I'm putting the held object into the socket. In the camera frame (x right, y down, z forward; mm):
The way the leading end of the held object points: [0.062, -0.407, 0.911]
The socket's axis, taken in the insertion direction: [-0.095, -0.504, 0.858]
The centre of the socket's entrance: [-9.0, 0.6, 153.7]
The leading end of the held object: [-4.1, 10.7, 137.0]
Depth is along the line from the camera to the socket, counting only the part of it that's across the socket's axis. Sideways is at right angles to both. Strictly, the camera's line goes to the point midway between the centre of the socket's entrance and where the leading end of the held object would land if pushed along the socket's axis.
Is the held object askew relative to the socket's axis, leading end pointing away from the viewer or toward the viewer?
away
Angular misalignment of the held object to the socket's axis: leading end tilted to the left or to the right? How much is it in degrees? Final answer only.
right, 9 degrees
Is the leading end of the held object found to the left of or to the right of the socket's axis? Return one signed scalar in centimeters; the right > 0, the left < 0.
+0.3
